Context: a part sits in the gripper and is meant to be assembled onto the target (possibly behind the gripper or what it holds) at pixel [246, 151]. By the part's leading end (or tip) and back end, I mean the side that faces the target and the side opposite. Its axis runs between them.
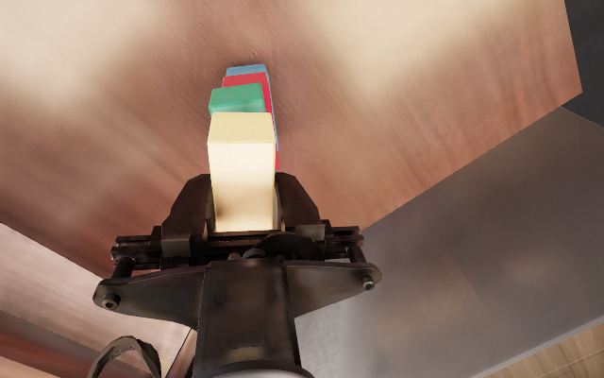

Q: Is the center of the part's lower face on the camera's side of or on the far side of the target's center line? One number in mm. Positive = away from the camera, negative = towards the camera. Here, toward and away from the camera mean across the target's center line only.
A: -0.6
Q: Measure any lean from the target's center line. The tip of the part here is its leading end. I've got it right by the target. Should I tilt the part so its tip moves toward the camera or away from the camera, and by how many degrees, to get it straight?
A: Tip away from the camera, 3.7°
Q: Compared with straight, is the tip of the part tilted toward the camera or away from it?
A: The tip is tilted 3.7° toward the camera.
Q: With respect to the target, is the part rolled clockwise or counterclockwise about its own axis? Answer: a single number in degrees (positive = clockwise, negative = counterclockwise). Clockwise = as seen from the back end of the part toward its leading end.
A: 9.3
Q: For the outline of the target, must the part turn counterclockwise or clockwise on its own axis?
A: counterclockwise
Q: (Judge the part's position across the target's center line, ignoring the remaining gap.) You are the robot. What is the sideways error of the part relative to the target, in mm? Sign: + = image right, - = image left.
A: -1.7 mm
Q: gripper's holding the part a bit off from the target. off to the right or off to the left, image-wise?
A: to the left
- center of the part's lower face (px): [243, 164]
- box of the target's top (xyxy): [207, 97, 278, 197]
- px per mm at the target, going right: 1.8
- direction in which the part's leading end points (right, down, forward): [-0.15, -0.61, 0.78]
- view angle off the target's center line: 28.1°
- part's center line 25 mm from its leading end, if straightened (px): [244, 190]
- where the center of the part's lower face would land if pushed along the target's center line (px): [243, 150]
